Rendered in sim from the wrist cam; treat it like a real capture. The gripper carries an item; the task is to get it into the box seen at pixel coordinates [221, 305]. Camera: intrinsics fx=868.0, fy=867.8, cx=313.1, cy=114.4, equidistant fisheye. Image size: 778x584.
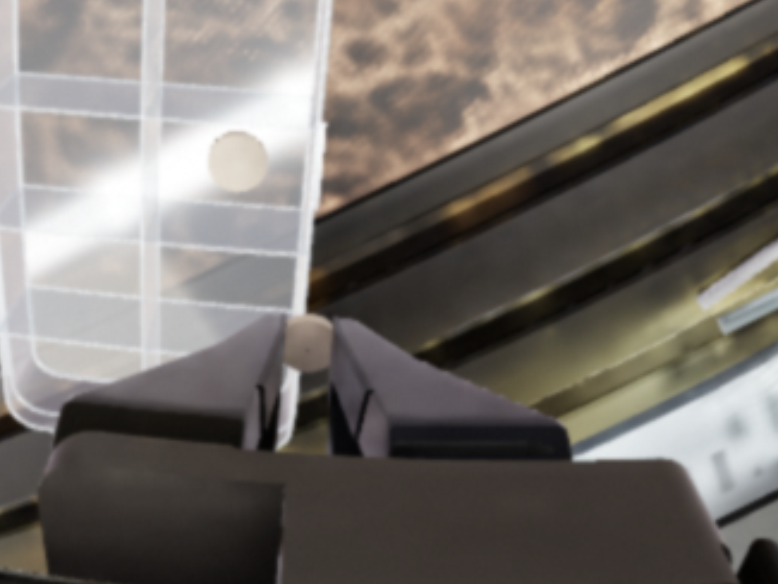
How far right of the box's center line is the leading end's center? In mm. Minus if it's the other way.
17

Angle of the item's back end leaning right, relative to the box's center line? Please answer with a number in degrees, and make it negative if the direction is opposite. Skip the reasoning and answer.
0

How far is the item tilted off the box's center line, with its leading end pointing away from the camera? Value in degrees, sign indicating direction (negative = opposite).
1

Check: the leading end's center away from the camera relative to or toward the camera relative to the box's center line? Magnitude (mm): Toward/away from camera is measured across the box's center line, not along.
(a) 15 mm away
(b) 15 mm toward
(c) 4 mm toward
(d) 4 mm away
d

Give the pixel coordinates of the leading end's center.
x=307, y=336

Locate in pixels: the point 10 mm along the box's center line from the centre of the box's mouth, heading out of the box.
x=216, y=334

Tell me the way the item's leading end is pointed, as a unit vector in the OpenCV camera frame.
[0.00, -0.33, 0.95]

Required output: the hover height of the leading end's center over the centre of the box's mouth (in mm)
1
